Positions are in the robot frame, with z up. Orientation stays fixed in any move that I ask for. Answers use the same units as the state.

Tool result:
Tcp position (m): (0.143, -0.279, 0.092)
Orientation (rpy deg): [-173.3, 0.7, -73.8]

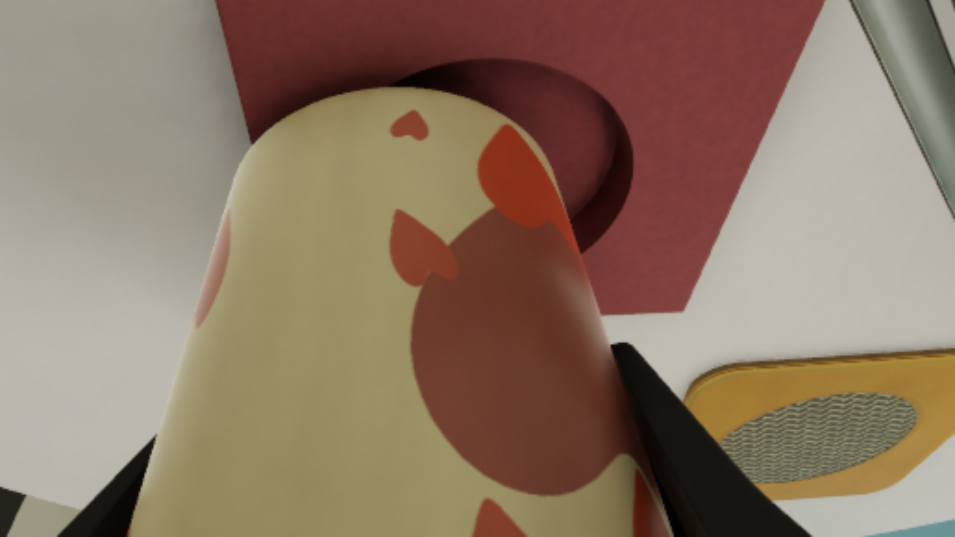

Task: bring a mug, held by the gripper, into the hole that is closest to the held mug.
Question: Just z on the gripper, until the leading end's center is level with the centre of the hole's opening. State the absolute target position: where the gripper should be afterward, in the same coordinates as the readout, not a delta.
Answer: (0.143, -0.279, 0.088)
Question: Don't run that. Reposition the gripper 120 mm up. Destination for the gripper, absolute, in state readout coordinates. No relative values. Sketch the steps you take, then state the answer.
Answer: Now at (0.143, -0.279, 0.092)
Move by (0.000, 0.000, 0.120)
x: 0.143 + 0.000 = 0.143
y: -0.279 + 0.000 = -0.279
z: 0.092 + 0.120 = 0.212
Answer: (0.143, -0.279, 0.212)
